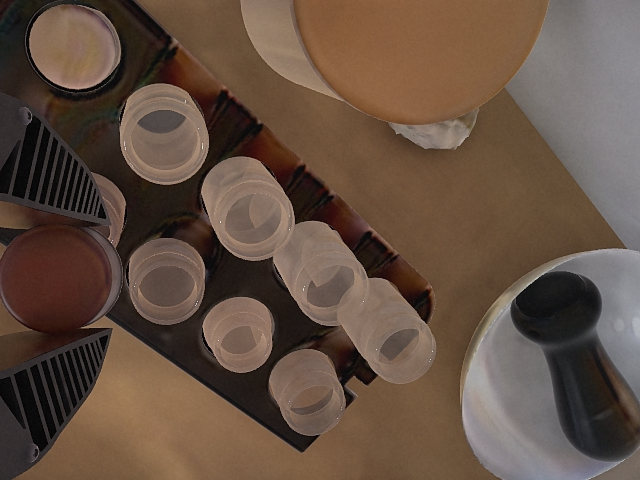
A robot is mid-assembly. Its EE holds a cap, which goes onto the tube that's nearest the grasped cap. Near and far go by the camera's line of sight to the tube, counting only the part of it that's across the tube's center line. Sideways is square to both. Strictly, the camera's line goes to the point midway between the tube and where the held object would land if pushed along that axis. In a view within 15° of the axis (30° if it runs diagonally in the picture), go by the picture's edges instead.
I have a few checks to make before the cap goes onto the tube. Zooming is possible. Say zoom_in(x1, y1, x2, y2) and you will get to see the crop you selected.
zoom_in(0, 150, 230, 380)
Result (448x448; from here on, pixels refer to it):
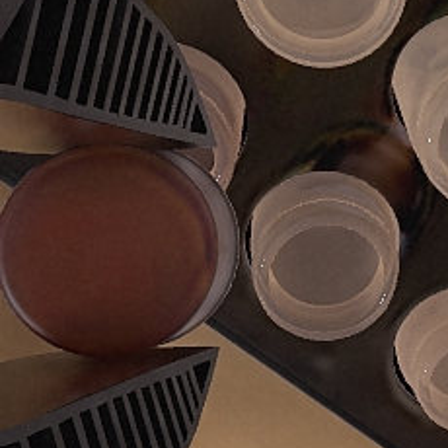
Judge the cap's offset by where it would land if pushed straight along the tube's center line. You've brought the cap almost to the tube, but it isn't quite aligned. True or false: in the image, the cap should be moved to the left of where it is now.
True
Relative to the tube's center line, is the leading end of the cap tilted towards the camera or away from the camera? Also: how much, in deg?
away, 15.7°
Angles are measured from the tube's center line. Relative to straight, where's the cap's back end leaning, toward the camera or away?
It's leaning toward the camera.
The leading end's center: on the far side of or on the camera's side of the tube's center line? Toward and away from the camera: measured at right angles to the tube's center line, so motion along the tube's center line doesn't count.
far side
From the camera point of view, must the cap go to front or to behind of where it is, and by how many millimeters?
To front, 2.8 mm
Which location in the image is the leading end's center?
[133, 245]
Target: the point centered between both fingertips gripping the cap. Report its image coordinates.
[131, 249]
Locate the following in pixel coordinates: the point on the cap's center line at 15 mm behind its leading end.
[105, 250]
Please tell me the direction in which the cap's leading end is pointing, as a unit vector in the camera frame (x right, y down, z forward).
[-0.14, 0.01, 0.99]
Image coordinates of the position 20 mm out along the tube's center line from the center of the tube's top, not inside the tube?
[135, 203]
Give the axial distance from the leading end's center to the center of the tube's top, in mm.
30.1 mm
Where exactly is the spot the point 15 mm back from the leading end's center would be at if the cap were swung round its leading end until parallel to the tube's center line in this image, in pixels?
[120, 284]
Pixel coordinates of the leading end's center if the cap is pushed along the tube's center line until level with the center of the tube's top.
[153, 181]
